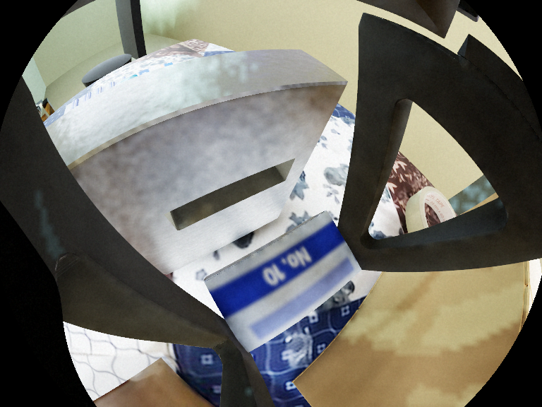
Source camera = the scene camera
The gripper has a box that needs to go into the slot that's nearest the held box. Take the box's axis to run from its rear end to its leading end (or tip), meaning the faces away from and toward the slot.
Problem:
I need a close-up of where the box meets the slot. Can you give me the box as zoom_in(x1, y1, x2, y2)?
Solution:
zoom_in(70, 80, 380, 390)
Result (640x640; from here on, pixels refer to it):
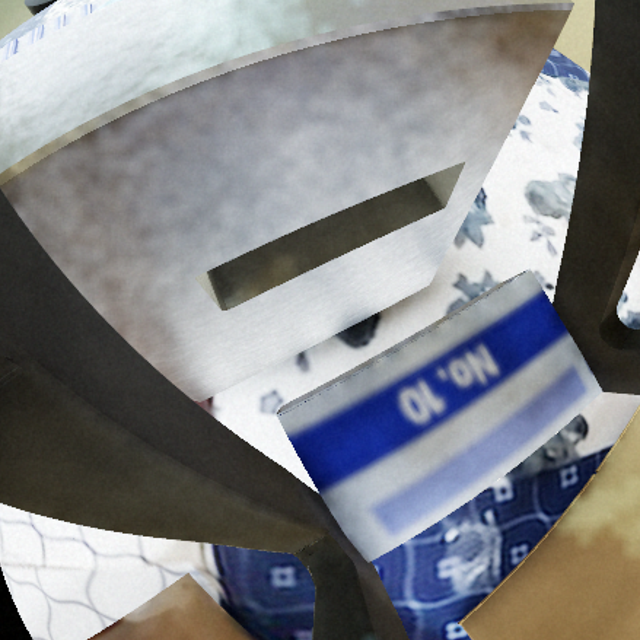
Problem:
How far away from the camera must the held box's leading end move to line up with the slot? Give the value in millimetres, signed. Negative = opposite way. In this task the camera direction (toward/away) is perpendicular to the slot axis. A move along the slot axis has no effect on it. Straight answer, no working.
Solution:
2.7
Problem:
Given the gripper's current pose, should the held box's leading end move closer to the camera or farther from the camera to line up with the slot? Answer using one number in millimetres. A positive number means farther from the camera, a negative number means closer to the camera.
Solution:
2.7
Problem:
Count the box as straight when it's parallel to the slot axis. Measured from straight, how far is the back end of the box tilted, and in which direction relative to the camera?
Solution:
11°, away from the camera
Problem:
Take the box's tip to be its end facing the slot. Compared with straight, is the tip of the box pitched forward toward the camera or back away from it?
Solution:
The tip is pitched forward toward the camera.
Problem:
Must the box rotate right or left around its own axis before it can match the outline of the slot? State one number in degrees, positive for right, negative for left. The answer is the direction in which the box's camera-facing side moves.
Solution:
1
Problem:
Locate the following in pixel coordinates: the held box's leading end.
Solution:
[406, 339]
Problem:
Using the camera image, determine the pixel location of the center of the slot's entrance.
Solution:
[341, 235]
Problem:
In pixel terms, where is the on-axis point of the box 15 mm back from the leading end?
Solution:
[449, 414]
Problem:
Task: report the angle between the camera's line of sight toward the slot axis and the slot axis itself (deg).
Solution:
65
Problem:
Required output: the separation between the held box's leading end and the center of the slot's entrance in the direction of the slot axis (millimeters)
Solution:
23.9
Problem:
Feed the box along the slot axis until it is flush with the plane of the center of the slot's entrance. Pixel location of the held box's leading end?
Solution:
[340, 229]
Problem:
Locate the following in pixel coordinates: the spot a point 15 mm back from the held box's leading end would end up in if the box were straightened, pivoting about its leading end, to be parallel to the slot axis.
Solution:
[454, 414]
